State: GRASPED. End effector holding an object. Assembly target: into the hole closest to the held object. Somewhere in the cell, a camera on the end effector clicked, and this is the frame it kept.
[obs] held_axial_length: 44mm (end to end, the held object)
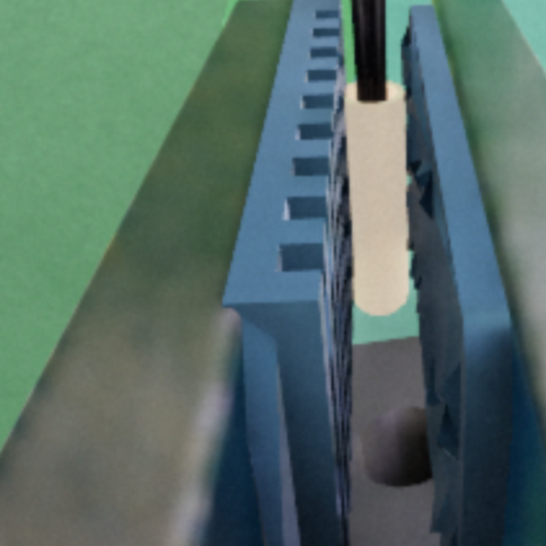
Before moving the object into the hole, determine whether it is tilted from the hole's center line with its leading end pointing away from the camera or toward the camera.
away

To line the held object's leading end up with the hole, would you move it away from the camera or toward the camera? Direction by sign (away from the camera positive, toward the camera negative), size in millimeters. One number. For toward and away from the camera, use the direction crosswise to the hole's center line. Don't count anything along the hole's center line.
1

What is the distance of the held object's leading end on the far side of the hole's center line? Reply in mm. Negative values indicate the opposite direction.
-1

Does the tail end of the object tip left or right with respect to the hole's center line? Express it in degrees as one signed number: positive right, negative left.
6.0

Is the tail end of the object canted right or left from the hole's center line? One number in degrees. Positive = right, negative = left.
6.0

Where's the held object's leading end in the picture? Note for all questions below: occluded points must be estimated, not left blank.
(380, 303)

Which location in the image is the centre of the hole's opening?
(405, 444)

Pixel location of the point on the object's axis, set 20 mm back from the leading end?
(373, 123)

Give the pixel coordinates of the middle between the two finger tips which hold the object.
(373, 118)

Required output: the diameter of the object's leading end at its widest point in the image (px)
57

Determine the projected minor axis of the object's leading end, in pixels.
35

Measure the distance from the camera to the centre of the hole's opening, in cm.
9.4 cm

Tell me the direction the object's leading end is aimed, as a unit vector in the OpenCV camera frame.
[0.03, 0.90, 0.44]

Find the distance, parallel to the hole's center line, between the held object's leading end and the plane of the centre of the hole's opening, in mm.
19 mm

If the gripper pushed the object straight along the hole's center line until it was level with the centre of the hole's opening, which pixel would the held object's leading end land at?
(406, 451)
